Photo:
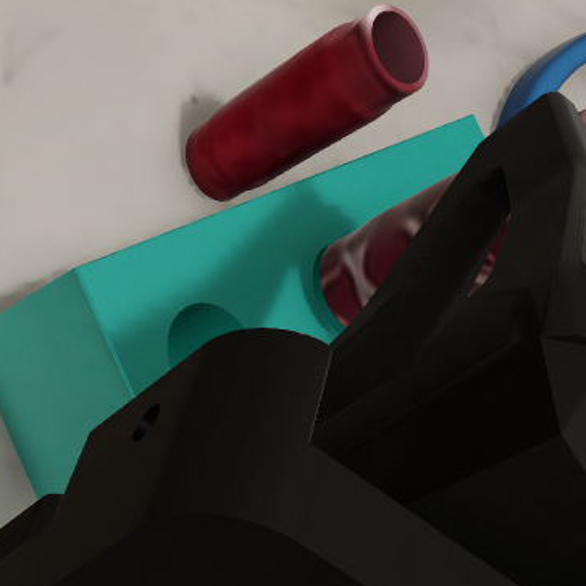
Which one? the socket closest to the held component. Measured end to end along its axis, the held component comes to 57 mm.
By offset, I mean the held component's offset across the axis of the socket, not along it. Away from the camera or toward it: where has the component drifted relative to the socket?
Toward it
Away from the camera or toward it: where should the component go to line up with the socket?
Away from it
